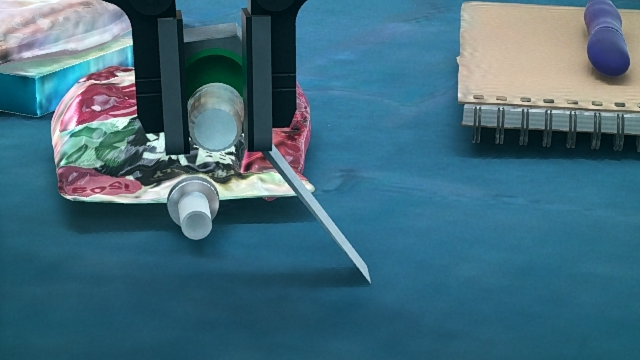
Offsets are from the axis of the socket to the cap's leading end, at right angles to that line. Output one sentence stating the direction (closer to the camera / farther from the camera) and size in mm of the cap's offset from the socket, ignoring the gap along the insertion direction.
The cap is 4.2 mm farther from the camera.

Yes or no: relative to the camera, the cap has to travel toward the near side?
Yes

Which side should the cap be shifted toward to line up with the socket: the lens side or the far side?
the lens side
